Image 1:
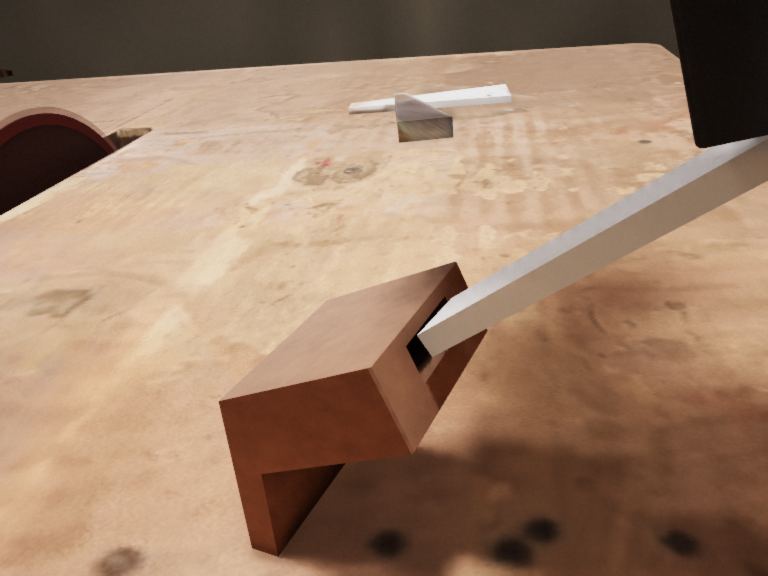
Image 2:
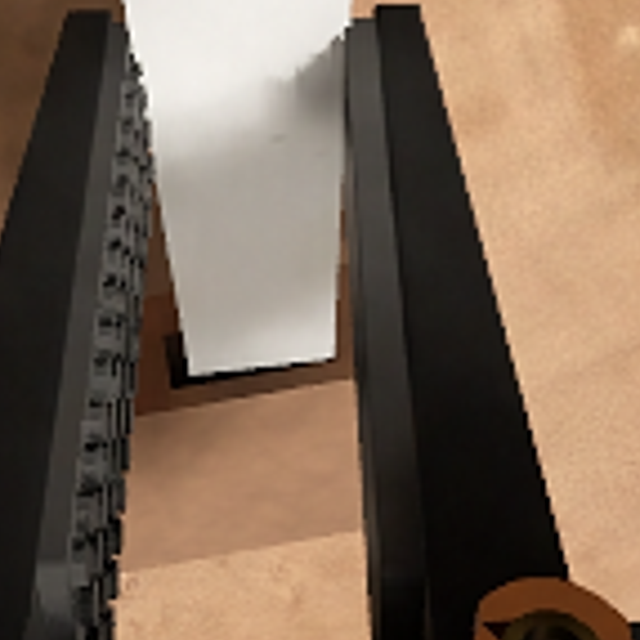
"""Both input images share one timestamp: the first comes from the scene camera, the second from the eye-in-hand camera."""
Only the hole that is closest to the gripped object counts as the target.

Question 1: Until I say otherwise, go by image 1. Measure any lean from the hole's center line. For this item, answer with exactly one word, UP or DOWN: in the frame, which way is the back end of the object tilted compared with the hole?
UP
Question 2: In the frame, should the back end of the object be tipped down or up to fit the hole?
down
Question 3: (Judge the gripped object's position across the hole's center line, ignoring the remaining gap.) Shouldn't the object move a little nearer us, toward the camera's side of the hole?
No
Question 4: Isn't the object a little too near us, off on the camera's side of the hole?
Yes
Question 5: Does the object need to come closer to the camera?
No.
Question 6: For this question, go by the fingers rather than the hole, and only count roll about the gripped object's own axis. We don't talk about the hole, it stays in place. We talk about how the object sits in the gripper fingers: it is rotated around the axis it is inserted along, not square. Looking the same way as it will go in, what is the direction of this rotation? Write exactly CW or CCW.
CCW
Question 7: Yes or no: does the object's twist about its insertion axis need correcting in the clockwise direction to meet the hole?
No
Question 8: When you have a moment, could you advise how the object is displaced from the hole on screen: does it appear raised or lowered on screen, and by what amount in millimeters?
Raised, 2 mm
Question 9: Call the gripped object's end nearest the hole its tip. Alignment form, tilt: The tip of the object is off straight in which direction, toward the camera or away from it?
The tip is off straight by 4° away from the camera.
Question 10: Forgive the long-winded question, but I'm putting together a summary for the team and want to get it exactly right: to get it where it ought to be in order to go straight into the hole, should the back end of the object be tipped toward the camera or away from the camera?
Away
